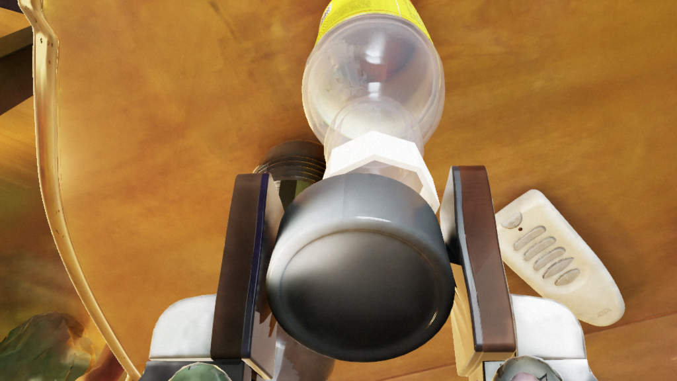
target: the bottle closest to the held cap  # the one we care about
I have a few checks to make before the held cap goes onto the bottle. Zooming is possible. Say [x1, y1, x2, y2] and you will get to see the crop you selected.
[190, 81, 490, 381]
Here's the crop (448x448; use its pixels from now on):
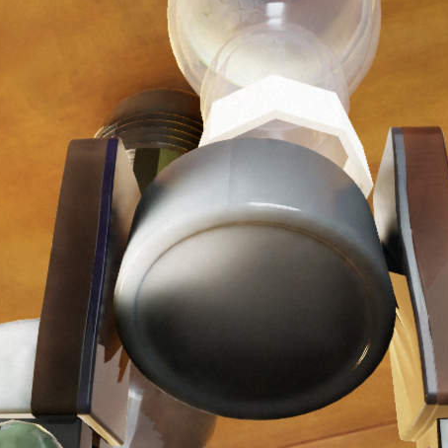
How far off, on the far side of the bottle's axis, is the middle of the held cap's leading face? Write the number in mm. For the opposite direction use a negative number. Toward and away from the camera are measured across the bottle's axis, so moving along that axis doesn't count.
-2.1
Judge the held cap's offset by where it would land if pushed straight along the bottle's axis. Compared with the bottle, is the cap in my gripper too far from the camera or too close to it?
It's too close to the camera.
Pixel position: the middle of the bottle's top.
(280, 191)
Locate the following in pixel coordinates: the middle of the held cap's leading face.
(252, 241)
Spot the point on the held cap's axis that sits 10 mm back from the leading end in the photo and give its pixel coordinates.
(253, 286)
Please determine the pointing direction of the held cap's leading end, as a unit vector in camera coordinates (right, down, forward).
[0.03, -0.50, 0.87]
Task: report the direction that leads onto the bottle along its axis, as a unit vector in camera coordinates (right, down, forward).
[0.03, -0.50, 0.87]
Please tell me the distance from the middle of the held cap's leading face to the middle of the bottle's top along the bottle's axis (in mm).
16.6
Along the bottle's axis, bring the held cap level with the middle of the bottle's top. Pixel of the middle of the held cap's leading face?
(252, 181)
